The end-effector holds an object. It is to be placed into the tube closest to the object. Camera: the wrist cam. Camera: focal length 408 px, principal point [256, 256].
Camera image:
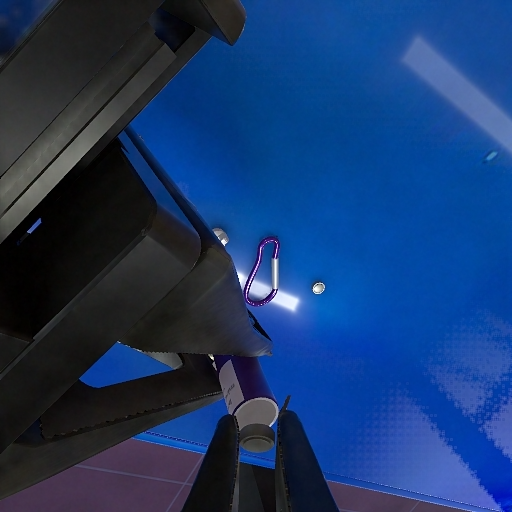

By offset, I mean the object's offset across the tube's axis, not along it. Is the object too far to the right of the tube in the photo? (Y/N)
N

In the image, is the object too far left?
Yes

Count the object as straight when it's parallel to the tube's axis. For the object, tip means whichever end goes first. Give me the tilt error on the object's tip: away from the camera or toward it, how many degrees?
Toward the camera, 10°

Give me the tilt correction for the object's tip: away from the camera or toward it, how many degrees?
Away from the camera, 10°

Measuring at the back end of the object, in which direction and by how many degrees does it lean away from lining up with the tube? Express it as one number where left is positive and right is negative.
+18°

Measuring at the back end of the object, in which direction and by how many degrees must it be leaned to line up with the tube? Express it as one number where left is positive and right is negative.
-18°
